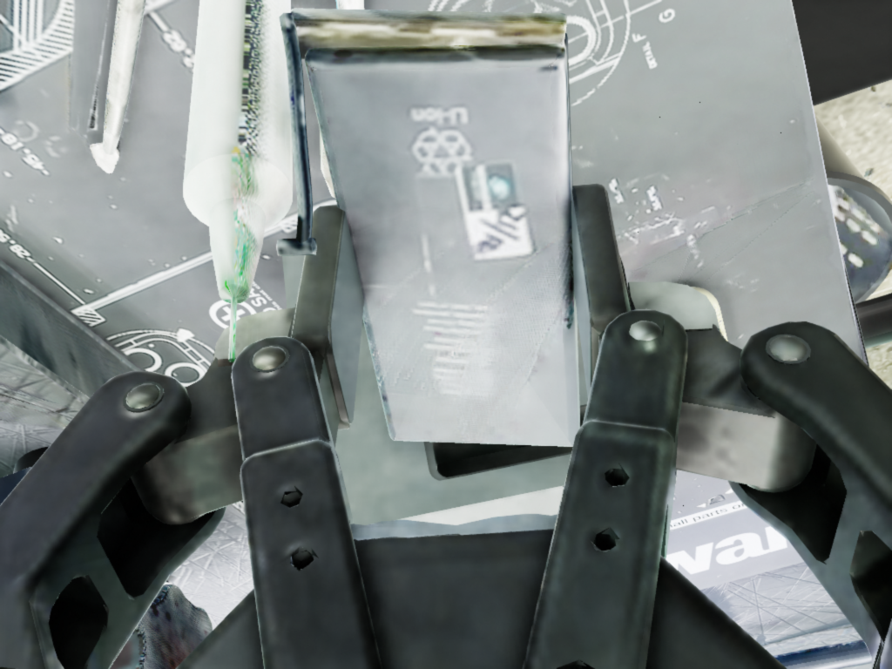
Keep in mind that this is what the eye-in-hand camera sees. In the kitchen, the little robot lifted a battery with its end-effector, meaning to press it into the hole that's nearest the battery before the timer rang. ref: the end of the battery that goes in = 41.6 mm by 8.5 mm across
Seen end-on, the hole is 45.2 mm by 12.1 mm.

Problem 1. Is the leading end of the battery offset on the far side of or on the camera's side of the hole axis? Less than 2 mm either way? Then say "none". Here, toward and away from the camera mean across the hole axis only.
Camera's side
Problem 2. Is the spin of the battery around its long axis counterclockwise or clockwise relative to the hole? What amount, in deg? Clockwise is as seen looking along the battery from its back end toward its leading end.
Clockwise, 16 degrees
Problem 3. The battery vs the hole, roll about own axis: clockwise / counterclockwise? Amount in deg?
Clockwise, 16 degrees
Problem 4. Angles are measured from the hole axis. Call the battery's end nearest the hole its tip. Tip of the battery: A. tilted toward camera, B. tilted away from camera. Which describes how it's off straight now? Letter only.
A
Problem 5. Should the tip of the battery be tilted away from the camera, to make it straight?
Yes
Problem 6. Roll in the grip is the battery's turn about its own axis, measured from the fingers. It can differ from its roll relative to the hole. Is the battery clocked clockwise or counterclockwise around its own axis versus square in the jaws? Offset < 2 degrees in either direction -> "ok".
Clockwise
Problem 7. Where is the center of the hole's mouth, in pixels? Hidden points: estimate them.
(525, 439)
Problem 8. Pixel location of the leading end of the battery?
(484, 433)
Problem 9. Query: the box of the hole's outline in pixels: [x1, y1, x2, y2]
[430, 401, 623, 479]
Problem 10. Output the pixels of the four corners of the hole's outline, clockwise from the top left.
(430, 437), (609, 401), (623, 441), (438, 479)
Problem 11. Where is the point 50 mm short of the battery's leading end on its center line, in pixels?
(464, 259)
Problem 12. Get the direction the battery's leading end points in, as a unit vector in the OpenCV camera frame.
[0.10, 0.72, 0.69]
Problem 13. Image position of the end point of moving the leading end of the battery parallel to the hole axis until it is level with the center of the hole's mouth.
(491, 481)
